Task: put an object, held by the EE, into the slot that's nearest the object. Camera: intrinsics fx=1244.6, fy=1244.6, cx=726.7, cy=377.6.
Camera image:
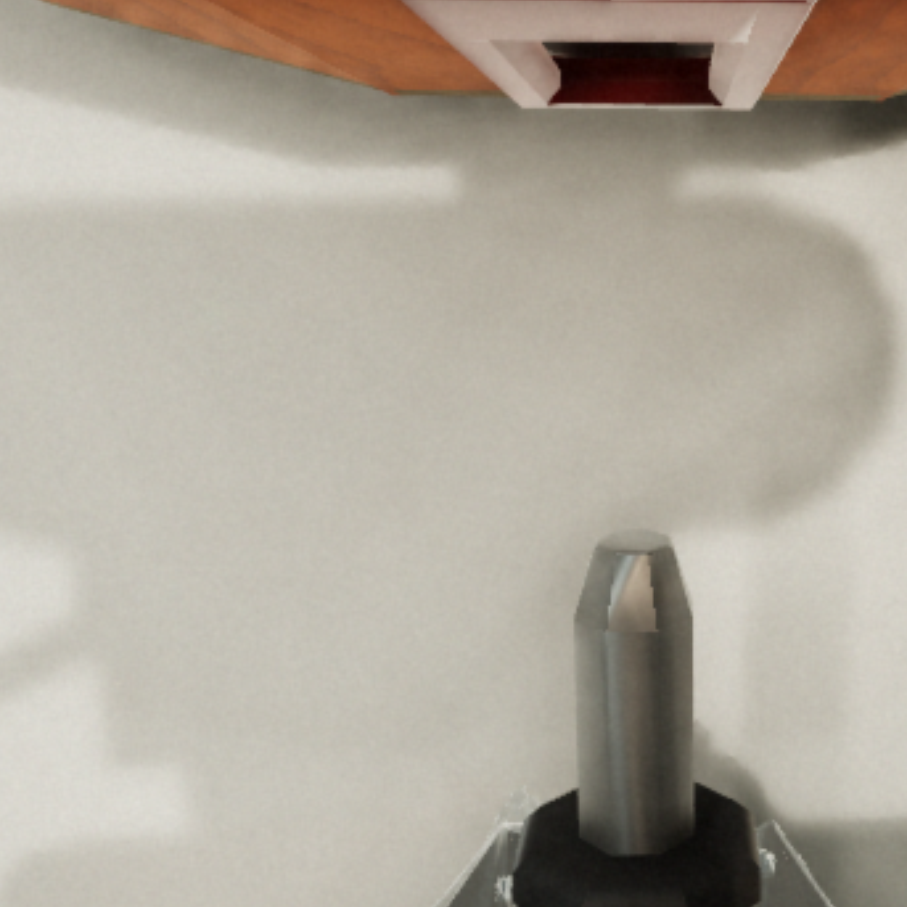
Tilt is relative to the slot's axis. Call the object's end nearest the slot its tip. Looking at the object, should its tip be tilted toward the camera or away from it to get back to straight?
away

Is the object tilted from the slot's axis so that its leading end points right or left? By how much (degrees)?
0 degrees

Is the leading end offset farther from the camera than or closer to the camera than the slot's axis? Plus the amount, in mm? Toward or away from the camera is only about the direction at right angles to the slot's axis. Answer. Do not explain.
12.3 mm farther
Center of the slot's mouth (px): (626, 76)
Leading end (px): (632, 539)
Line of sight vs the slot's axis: 83 degrees
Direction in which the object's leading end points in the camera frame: [0.00, -0.98, -0.18]
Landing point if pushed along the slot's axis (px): (627, 100)
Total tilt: 4 degrees
